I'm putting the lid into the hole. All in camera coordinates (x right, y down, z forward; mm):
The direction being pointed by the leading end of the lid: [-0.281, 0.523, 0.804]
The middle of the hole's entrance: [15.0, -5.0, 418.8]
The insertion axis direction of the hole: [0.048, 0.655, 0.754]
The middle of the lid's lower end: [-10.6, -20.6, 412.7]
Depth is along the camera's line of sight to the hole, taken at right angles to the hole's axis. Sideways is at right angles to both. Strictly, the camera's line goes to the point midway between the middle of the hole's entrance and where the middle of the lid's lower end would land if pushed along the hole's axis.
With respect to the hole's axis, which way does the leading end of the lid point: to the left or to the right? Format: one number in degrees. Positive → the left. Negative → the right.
19
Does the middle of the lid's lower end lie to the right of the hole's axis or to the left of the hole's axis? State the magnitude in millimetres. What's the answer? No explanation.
24 mm left
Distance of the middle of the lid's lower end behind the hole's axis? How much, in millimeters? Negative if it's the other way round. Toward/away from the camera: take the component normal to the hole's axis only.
9
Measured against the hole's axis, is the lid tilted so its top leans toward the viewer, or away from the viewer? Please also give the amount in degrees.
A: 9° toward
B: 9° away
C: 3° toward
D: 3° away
A
